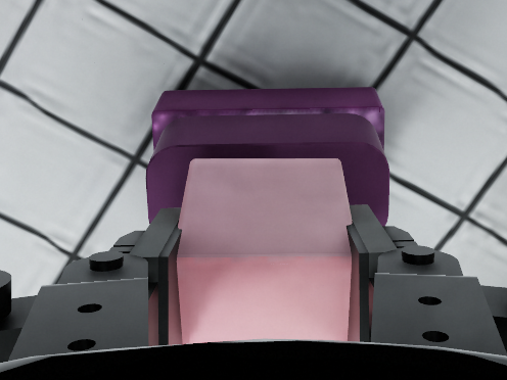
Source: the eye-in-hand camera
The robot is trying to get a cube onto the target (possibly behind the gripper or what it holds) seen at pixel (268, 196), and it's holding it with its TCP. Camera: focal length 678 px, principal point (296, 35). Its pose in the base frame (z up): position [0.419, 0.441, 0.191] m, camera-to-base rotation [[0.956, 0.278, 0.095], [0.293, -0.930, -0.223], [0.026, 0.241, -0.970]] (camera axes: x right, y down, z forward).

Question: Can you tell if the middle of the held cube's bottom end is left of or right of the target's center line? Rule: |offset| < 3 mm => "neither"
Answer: neither
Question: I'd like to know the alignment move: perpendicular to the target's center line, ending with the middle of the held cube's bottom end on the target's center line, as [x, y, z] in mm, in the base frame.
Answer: [0.9, -1.4, 0.0]
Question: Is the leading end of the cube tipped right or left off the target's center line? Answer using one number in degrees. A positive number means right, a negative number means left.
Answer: -1
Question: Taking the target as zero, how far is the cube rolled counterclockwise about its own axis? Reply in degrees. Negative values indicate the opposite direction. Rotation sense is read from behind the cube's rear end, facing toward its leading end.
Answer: -1
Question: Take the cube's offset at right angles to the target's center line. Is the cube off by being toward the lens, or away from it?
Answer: Toward the lens, 1.6 mm.
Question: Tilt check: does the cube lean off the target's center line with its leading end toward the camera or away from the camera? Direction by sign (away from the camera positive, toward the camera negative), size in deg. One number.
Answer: -8
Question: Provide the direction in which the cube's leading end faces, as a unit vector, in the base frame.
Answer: [-0.05, 0.13, -0.99]
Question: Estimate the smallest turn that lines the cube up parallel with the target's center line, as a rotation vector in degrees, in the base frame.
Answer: [-7, -3, 0]
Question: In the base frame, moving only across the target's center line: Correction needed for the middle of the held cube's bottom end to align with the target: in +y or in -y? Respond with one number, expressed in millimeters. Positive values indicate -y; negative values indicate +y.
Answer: +1.4
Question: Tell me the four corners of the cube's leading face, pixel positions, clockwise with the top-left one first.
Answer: (190, 156), (341, 156), (334, 272), (195, 274)
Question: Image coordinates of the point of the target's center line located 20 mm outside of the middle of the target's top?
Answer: (267, 240)
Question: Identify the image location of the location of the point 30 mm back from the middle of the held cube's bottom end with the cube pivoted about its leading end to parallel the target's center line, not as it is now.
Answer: (262, 299)
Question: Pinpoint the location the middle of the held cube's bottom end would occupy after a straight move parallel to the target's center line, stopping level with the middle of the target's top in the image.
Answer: (266, 190)
